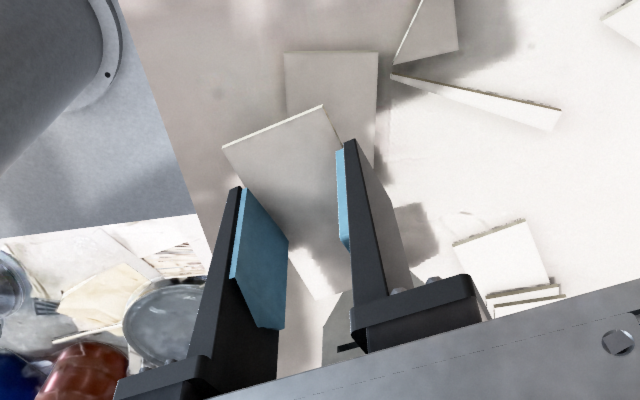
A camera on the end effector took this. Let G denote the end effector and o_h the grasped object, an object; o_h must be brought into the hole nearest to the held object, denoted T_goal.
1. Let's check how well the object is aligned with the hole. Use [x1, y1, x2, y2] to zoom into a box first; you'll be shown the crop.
[150, 70, 480, 400]
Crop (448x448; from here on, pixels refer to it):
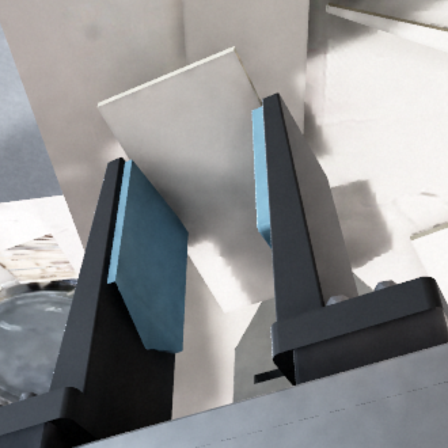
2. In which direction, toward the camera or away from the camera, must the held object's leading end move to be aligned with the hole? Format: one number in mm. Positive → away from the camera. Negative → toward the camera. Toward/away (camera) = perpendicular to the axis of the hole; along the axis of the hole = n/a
-4.3
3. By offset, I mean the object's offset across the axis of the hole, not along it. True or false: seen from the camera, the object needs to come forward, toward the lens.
True
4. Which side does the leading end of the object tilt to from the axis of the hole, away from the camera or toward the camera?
Toward
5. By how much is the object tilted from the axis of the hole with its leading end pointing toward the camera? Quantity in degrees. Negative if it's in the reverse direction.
2
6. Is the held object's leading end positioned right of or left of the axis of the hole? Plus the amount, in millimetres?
2.7 mm right
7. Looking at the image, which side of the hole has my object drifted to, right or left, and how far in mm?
Right, 2.7 mm
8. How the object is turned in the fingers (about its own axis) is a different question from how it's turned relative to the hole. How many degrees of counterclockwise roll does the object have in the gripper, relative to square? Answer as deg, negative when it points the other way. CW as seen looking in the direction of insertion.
2
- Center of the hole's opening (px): (312, 363)
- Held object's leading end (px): (283, 292)
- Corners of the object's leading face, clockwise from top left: (225, 307), (343, 270), (344, 275), (224, 313)
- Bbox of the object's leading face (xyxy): [224, 270, 344, 313]
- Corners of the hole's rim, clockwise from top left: (254, 375), (372, 342), (374, 351), (254, 384)
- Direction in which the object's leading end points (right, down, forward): [0.42, 0.77, 0.48]
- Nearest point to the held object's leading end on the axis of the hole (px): (279, 305)
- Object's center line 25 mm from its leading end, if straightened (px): (247, 227)
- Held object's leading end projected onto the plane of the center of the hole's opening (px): (315, 349)
